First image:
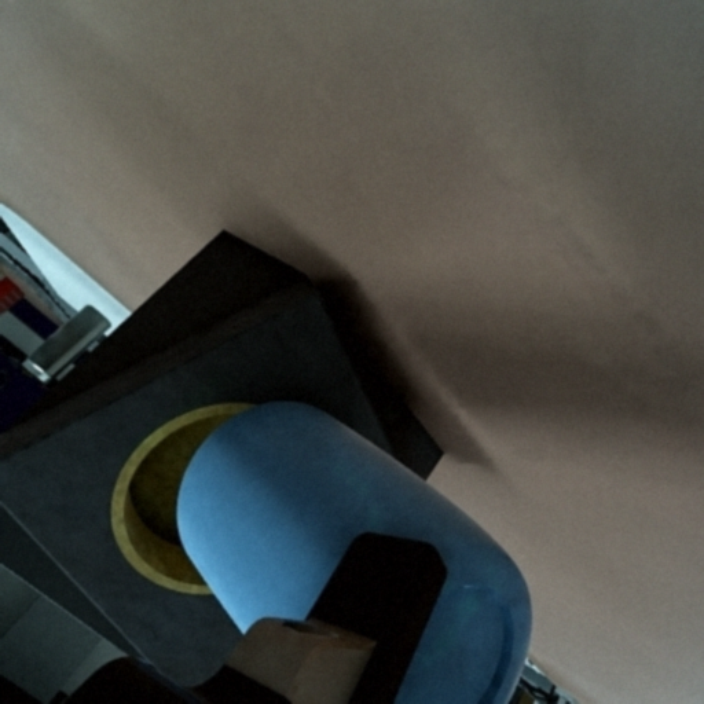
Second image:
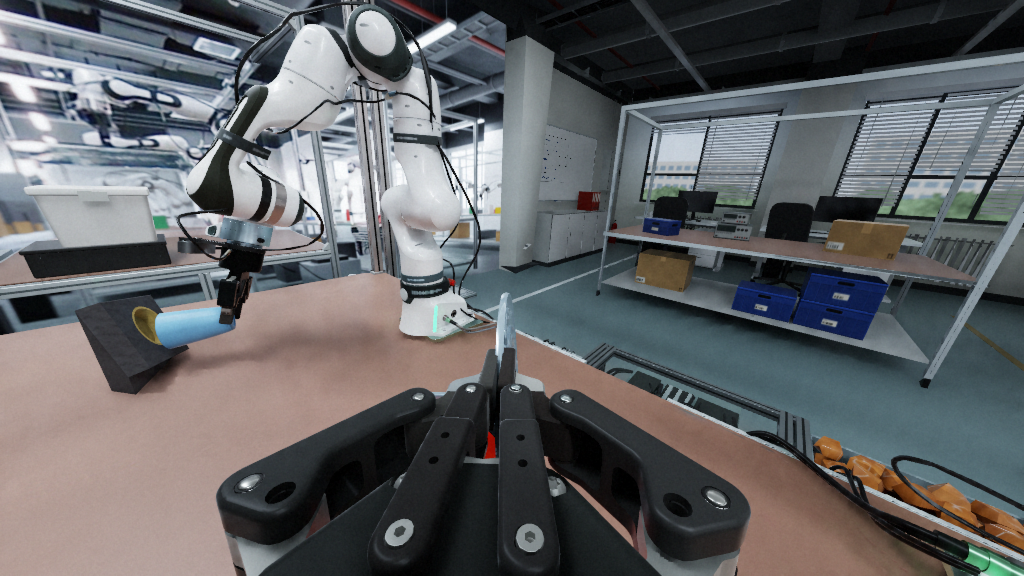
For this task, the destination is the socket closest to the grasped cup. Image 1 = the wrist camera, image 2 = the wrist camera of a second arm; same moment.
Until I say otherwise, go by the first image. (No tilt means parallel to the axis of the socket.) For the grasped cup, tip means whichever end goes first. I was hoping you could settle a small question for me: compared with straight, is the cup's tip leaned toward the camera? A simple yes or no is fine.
No
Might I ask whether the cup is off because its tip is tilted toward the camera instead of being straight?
No
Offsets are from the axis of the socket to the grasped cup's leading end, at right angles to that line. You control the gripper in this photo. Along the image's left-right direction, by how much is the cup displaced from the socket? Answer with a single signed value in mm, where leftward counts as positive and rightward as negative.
-19 mm
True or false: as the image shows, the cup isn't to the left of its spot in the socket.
True
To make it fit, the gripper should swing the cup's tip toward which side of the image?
Right
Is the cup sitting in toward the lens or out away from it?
in
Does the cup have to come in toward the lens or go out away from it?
out
